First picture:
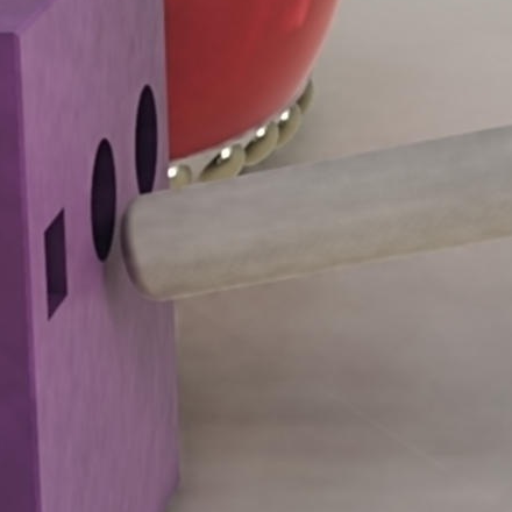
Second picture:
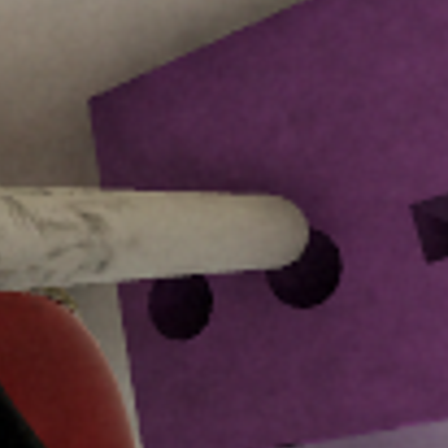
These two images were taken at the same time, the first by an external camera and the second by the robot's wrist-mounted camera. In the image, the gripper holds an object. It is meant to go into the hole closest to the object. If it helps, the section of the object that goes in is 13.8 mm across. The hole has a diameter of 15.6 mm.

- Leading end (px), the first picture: (132, 251)
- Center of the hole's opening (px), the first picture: (103, 200)
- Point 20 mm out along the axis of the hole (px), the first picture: (260, 203)
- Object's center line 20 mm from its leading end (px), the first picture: (282, 223)
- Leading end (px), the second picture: (277, 231)
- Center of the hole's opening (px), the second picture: (302, 267)
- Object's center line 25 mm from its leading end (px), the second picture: (219, 232)
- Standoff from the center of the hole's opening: 3.1 mm
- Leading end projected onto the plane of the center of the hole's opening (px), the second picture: (286, 234)
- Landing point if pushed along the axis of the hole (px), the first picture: (108, 250)

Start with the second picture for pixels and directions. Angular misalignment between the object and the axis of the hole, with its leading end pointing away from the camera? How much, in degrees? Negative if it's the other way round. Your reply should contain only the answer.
9

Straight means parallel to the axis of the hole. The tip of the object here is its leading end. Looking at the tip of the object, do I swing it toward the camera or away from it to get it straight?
Toward

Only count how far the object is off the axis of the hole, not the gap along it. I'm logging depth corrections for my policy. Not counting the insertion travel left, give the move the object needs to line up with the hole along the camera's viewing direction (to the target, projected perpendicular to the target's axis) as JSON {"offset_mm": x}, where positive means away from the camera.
{"offset_mm": -5.4}

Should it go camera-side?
Yes.

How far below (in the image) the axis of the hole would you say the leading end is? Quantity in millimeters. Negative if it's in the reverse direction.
-5.0

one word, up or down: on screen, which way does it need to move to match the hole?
down

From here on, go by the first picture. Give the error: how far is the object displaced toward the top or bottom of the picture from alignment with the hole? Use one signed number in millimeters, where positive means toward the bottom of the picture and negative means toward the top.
+6.4 mm

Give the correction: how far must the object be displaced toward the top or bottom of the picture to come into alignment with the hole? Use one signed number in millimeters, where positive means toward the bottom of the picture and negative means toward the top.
-6.4 mm

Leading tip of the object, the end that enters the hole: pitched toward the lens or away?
Away

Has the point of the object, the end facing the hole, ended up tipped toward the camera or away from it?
Away from it
